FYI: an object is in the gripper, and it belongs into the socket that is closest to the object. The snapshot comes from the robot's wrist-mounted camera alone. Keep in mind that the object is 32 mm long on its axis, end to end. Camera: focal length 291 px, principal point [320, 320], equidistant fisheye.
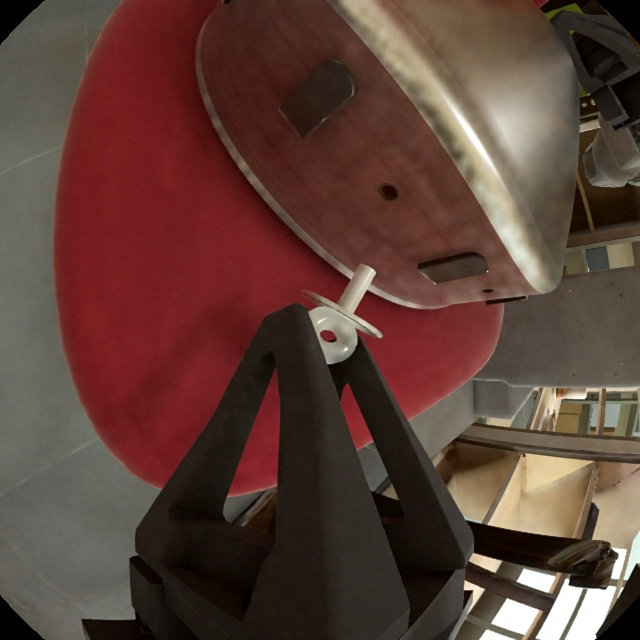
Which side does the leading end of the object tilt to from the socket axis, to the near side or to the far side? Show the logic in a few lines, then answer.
If it were straight, the object would be seen about 54° from end-on
It's seen about 76° from end-on
Its back end leans 76 - 54 = 22° to the far side, so its leading end points to the near side
So: near side
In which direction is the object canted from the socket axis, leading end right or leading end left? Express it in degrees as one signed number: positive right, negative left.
3
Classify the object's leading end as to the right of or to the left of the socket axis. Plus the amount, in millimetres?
right, 5.2 mm
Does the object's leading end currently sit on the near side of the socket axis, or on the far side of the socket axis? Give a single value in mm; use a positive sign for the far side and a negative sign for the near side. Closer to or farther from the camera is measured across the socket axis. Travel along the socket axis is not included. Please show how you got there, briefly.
Leading end at [367, 268], socket at [388, 192]
Gap along the axis ≈ 33.0 mm
Pushed straight in, it lands at [398, 204]
Its miss has a component of 5.9 px to the far side
Scale that way ≈ 2.05 px/mm
Offset = 5.9 / 2.05 = 2.9 mm
So: 2.9
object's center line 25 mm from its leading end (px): [326, 341]
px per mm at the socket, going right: 2.8
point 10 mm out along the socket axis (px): [379, 208]
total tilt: 22 deg
